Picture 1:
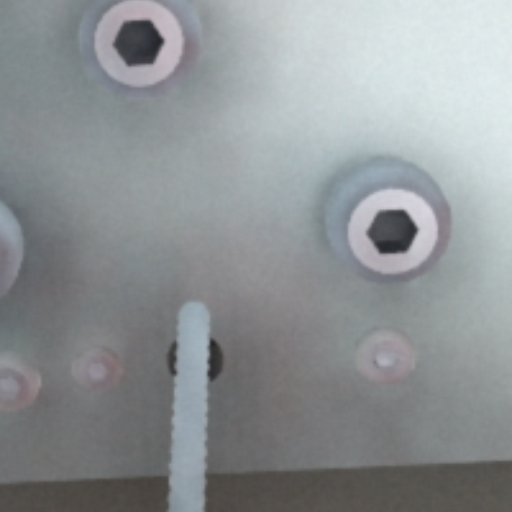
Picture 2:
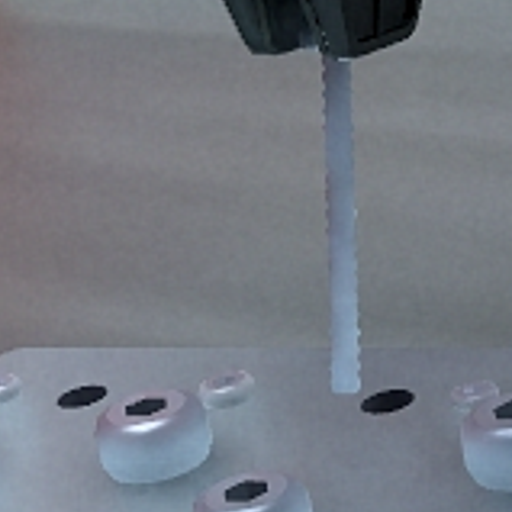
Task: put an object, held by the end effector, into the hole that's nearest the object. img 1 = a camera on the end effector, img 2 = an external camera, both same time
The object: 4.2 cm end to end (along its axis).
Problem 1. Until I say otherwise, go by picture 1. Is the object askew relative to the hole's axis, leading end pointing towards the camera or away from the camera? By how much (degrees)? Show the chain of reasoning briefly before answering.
If it were straight, the object would be seen about 22° from end-on
It's seen about 40° from end-on
Its tail end leans 40 - 22 = 18° away from the camera, so its leading end points towards the camera
=> Towards, 18°
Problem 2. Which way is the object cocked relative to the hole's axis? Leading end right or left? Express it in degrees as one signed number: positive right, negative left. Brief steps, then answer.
Leading end at [194, 311]
20 mm back along its center line: [188, 455]
If it were straight, that would be at [192, 397]
The difference has a component of 2.6 px left
At about 11.21 px/mm, that's 2.6 / 11.21 = 0.2 mm
Its tail end leans asin(0.2 / 20) = 1° that way, so its leading end points right
=> 1
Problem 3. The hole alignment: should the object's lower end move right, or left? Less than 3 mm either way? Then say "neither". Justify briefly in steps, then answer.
Leading end at [194, 311], hole at [195, 359]
Gap along the axis ≈ 5.0 mm
Pushed straight in, it lands at [194, 293]
Its miss has a component of 2.1 px left
Scale that way ≈ 9.23 px/mm
Offset = 2.1 / 9.23 = 0.2 mm
=> neither
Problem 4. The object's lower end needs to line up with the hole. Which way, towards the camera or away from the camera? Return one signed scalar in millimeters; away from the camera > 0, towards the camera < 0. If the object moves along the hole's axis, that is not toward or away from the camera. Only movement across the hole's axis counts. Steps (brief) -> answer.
Picture 1: leading end at [194, 311], hole at [195, 359]
Picture 2: leading end at [345, 392], hole at [387, 401]
Let g be the gap along the axis, d the offset away from picture 1's camera, and s the offset to the right in picture 1
s ≈ -0.2 mm
In picture 1 it looks -4.9 mm out along the axis: 0.41 g + 0.91 d = -4.9
In picture 2 it looks 2.0 mm out along the axis: 0.92 g + 0.33 d + 0.23 s = 2.0
Solving: g = 5.0 mm, d = -7.6 mm
=> 7.6
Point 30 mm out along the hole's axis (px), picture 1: [192, 505]
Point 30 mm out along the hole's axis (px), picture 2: [332, 151]
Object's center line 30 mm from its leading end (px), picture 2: [338, 115]
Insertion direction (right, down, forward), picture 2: [0.21, 0.90, 0.37]
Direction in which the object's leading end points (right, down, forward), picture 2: [0.03, 0.99, 0.13]
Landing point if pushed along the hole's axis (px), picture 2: [355, 433]
